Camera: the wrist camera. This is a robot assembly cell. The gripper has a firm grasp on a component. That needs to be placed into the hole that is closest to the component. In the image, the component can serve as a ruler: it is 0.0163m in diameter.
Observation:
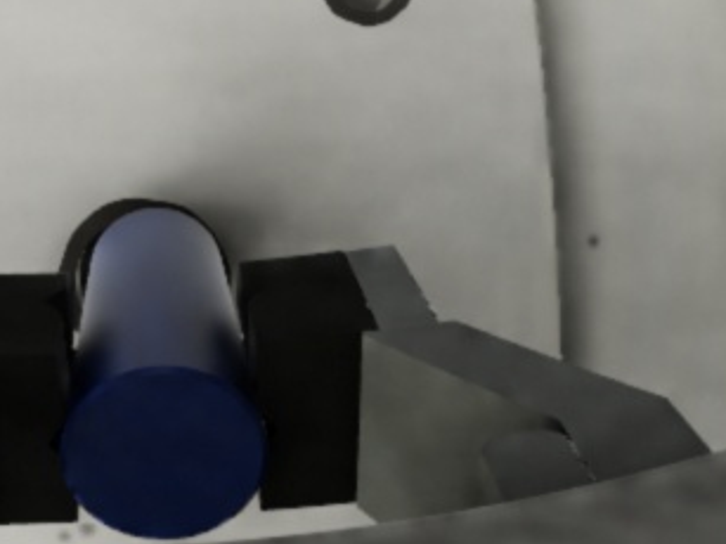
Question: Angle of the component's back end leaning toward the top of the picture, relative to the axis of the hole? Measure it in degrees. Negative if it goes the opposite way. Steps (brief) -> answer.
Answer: Leading end at [156, 268]
30 mm back along its center line: [160, 362]
If it were straight, that would be at [157, 309]
The difference has a component of 54.4 px toward the bottom of the picture
At about 9.98 px/mm, that's 54.4 / 9.98 = 5.5 mm
Its back end leans asin(5.5 / 30) = 11° that way, so its leading end points toward the top of the picture
Answer: -11
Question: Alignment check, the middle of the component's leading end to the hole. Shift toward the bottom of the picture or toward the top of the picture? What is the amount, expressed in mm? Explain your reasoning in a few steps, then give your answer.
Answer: Leading end at [156, 268], hole at [145, 283]
Gap along the axis ≈ 3.0 mm
Pushed straight in, it lands at [156, 265]
Its miss has a component of 17.6 px toward the top of the picture
Scale that way ≈ 7.6 px/mm
Offset = 17.6 / 7.6 = 2.3 mm
Answer: Down, 2.3 mm
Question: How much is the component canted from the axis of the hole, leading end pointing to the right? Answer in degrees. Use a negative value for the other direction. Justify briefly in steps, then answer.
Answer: Leading end at [156, 268]
30 mm back along its center line: [160, 362]
If it were straight, that would be at [157, 309]
The difference has a component of 2.7 px to the right
At about 10.49 px/mm, that's 2.7 / 10.49 = 0.3 mm
Its back end leans asin(0.3 / 30) = 1° that way, so its leading end points to the left
Answer: -1
